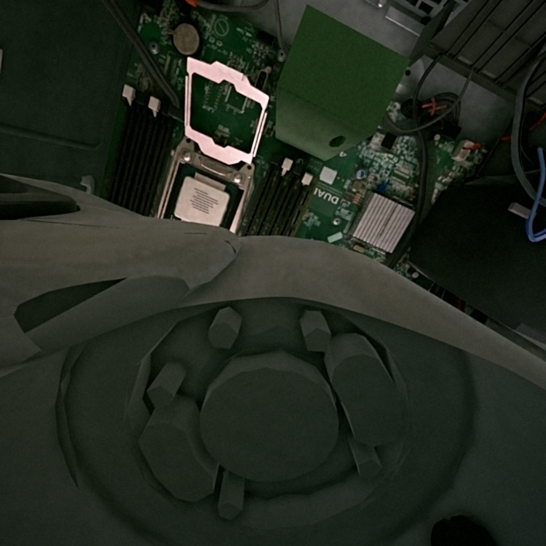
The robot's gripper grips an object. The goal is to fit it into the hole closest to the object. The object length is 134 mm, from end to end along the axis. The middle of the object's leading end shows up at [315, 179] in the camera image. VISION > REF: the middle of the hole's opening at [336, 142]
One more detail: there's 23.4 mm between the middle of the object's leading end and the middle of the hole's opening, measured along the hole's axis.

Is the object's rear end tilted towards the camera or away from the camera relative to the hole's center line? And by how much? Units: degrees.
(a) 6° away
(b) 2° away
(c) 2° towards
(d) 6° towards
d

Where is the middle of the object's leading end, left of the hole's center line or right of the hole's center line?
left

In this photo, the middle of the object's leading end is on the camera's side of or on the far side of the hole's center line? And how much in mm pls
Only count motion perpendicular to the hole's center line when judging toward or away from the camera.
Unclear from this view: probably between 1 mm to the far side and 12 mm to the far side. I'd look again from closer, or from another side.

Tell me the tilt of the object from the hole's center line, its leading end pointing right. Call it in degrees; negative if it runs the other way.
0
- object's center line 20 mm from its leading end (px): [301, 209]
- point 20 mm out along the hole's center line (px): [321, 175]
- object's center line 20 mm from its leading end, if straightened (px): [301, 209]
